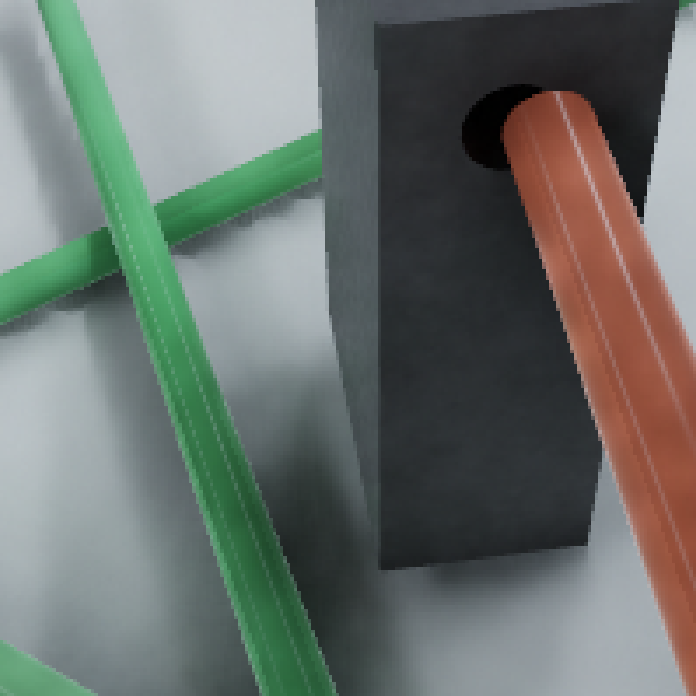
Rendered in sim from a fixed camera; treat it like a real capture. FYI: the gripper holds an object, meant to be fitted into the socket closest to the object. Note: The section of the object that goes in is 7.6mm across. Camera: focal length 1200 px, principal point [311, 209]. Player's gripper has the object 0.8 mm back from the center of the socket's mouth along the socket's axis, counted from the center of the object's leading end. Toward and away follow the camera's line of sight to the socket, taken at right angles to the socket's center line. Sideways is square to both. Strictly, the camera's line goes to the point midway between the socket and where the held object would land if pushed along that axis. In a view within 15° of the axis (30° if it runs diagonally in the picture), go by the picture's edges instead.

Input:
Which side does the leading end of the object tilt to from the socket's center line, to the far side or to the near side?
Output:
near side

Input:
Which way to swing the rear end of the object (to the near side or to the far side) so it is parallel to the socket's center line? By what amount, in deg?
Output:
5° to the near side
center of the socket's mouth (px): [512, 128]
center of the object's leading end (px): [547, 127]
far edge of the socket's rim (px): [529, 164]
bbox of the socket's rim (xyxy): [461, 84, 563, 170]
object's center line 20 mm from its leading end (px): [619, 315]
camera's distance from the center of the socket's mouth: 9.9 cm
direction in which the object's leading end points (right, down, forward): [-0.11, -0.69, 0.71]
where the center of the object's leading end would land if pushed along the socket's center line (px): [545, 122]
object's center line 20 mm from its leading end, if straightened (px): [629, 293]
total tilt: 6°
